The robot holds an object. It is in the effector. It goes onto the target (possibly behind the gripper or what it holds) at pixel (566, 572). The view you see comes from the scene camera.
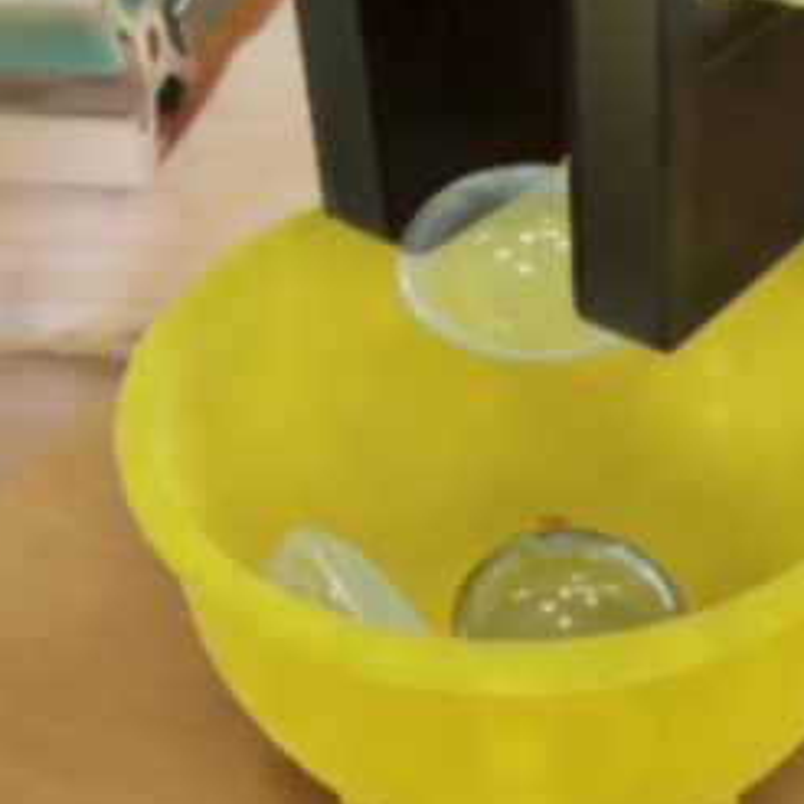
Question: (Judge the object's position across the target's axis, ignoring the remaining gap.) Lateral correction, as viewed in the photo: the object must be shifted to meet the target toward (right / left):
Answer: Right
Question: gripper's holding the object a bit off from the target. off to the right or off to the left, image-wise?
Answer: to the left
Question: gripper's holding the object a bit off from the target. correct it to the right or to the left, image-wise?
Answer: to the right
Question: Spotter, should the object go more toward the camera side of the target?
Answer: Yes
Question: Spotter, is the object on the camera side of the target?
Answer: No
